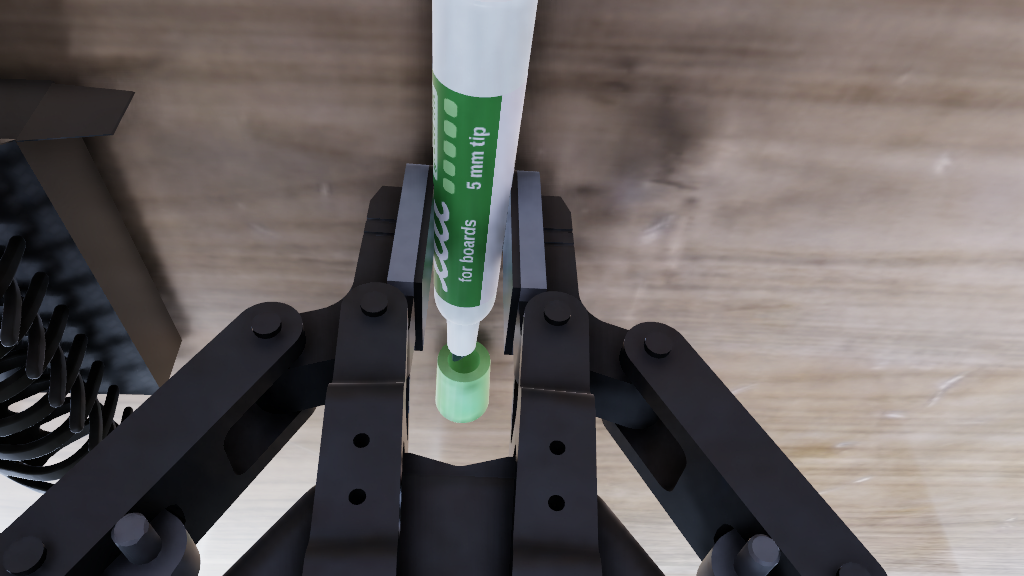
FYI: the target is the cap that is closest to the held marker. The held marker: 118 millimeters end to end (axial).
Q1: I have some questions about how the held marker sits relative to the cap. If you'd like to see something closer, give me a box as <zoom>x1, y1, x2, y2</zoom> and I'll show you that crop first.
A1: <zoom>400, 300, 510, 410</zoom>
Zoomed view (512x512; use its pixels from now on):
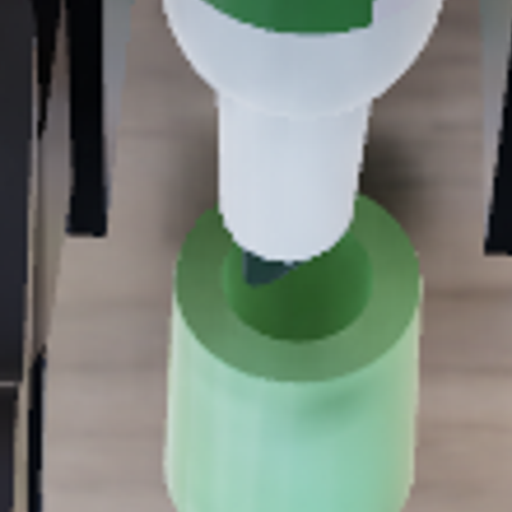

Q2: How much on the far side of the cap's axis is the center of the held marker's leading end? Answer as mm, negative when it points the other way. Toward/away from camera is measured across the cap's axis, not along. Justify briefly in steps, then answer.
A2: Leading end at (269, 275), cap at (297, 278)
Gap along the axis ≈ 3.0 mm
Pushed straight in, it lands at (268, 301)
Its miss has a component of 24.3 px to the near side
Scale that way ≈ 13.29 px/mm
Offset = 24.3 / 13.29 = 1.8 mm
=> -1.8

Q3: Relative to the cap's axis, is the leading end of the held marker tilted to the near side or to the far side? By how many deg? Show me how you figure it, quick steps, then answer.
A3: Leading end at (269, 275)
20 mm back along its center line: (280, 85)
If it were straight, that would be at (275, 83)
The difference has a component of 2.1 px to the near side
At about 13.87 px/mm, that's 2.1 / 13.87 = 0.2 mm
Its rear end leans asin(0.2 / 20) = 1° that way, so its leading end points to the far side
=> far side, 1°

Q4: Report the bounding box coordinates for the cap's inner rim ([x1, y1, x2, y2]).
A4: [223, 216, 373, 341]

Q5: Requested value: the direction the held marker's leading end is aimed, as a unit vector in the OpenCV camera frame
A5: [-0.09, 0.62, 0.78]

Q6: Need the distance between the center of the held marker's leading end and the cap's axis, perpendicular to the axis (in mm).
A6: 2.6 mm
